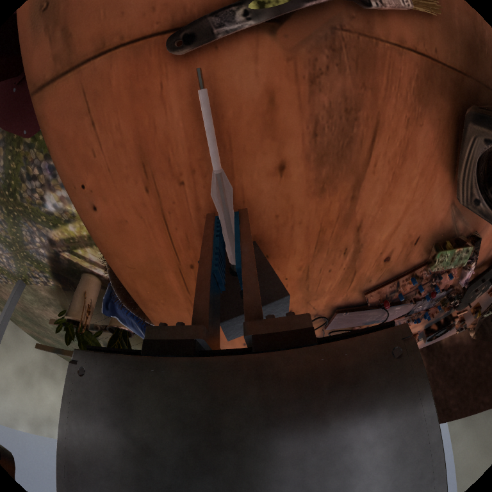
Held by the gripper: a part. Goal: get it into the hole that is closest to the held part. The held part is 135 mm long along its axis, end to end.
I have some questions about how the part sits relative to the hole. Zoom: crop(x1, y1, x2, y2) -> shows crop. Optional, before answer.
crop(180, 210, 280, 310)
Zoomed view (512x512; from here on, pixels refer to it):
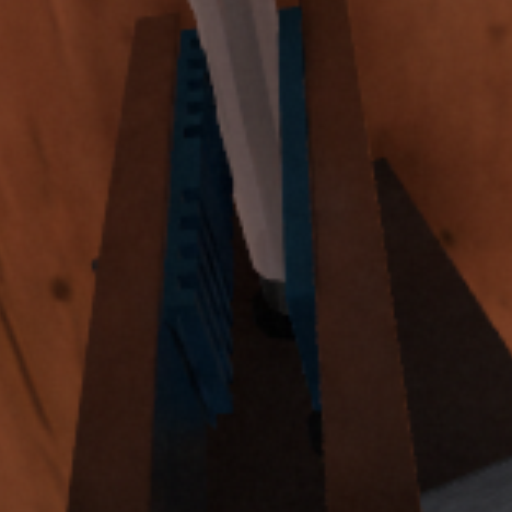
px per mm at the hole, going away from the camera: 5.1
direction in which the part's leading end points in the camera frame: [0.13, 0.78, 0.62]
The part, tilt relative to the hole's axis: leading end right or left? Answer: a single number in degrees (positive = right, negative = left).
0
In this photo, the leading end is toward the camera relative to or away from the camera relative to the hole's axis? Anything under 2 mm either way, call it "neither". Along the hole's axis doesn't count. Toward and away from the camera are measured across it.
neither
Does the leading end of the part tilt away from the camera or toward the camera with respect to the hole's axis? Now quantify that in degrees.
6° toward
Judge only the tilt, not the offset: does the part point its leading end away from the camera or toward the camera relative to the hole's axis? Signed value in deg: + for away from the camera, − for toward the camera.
-6
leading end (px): (295, 294)
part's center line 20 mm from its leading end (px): (272, 189)
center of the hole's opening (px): (293, 305)
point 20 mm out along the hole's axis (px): (273, 212)
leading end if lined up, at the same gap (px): (290, 293)
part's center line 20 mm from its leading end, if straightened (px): (275, 199)
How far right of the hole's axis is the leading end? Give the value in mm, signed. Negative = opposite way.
0.6
